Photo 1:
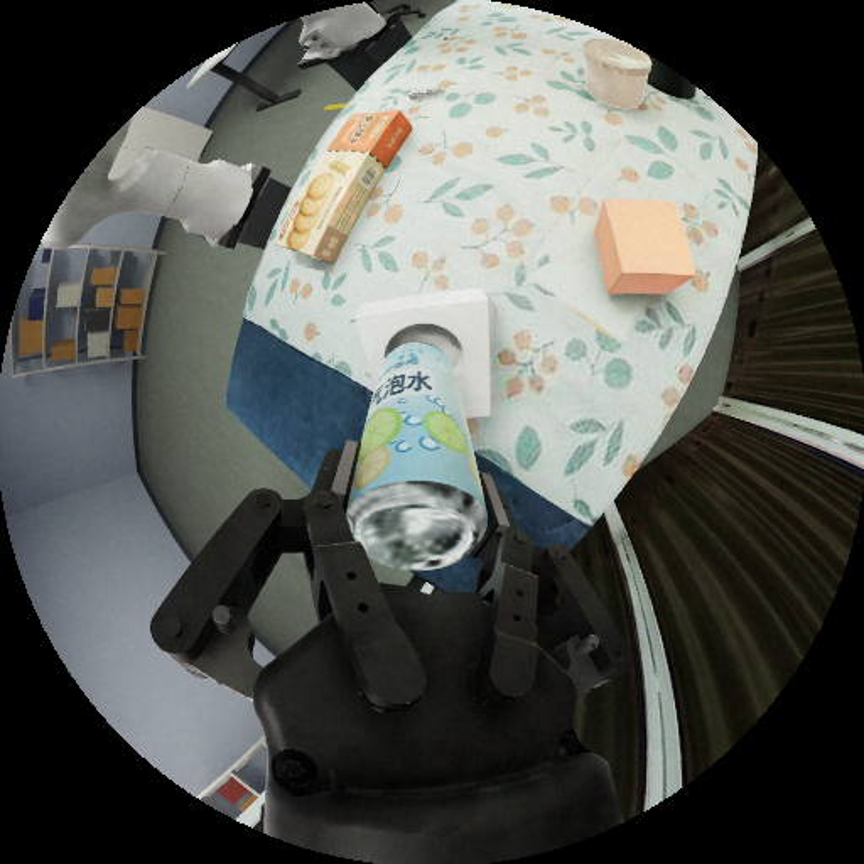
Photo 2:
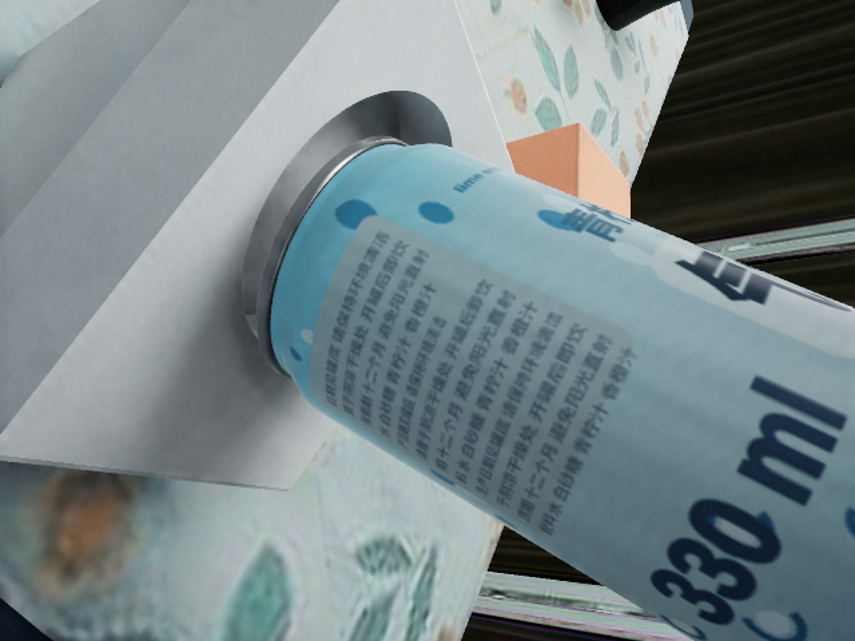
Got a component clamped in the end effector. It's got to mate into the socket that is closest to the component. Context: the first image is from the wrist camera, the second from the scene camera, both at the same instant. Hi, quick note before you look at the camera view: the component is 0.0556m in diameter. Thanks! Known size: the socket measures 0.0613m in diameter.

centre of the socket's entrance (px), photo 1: (424, 360)
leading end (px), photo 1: (416, 372)
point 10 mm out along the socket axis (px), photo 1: (423, 366)
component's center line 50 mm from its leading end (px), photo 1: (416, 406)
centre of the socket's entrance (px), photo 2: (359, 232)
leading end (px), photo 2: (347, 261)
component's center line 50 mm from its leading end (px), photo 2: (576, 376)
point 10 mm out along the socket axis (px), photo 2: (394, 255)
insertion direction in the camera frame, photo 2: [-0.75, -0.53, 0.40]
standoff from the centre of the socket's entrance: 5.9 mm
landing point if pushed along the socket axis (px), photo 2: (326, 247)
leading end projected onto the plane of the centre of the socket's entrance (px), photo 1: (416, 368)
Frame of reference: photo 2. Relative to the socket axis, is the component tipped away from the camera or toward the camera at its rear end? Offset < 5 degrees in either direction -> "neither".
neither
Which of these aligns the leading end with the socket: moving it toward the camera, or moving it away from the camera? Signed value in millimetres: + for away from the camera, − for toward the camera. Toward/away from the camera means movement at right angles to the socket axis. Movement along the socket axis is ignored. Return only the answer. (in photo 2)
7.2
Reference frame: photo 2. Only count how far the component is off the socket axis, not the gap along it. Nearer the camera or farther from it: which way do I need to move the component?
Farther from it.
